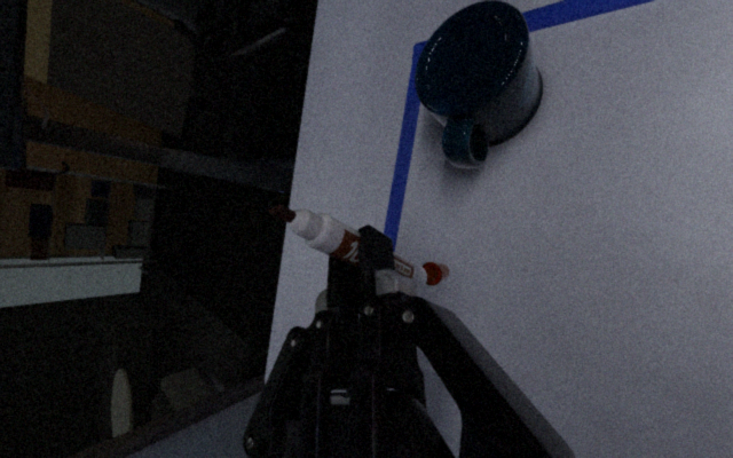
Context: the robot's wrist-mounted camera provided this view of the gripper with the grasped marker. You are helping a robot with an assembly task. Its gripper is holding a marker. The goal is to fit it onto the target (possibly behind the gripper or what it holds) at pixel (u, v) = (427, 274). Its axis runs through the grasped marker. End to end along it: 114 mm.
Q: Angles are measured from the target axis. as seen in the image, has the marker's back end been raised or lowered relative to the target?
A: it's been raised.
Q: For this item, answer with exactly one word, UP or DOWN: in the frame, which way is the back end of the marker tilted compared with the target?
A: UP
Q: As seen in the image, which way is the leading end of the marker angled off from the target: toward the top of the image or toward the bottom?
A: bottom
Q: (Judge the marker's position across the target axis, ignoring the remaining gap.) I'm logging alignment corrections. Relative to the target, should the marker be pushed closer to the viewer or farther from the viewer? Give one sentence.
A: It should be pushed farther from the viewer.
